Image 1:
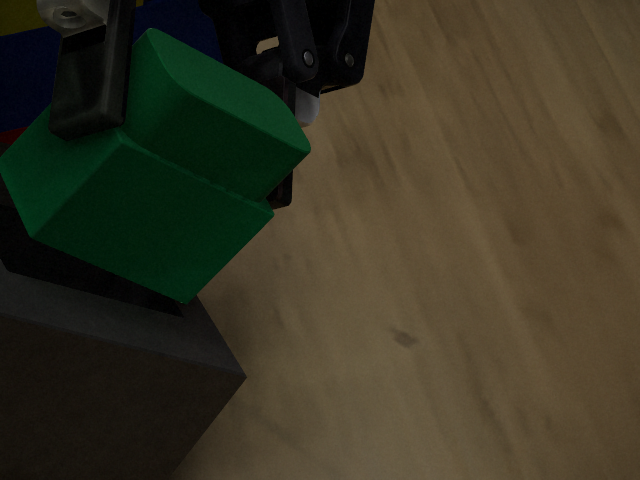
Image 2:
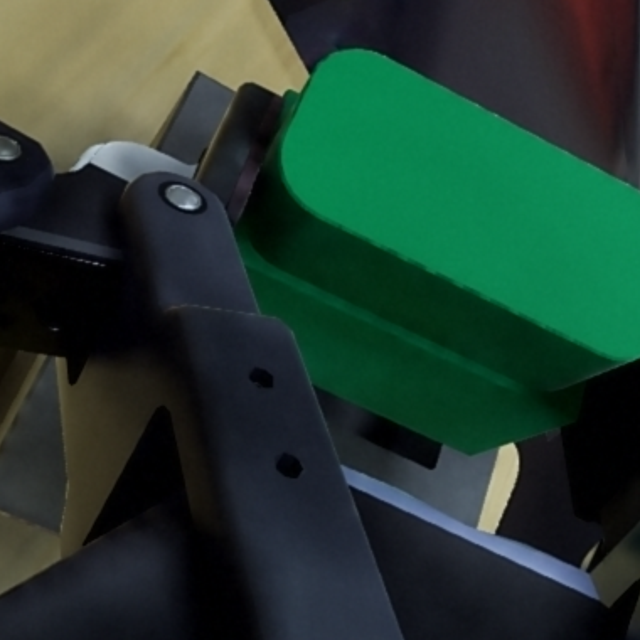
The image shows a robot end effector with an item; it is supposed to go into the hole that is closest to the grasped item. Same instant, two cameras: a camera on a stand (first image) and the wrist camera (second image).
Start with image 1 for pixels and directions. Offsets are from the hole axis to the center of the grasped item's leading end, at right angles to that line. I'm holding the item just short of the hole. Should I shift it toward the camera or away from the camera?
I should shift it away from the camera.
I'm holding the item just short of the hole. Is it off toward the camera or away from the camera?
It's off toward the camera.
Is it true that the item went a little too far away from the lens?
No
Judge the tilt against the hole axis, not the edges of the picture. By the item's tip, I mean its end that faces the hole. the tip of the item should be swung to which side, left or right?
right
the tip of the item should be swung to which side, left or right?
right
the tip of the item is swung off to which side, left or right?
left
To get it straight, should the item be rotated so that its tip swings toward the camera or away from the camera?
Away from the camera
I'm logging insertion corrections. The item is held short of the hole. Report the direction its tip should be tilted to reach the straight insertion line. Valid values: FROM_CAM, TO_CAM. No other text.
FROM_CAM
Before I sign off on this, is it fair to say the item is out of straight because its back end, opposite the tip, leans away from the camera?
Yes
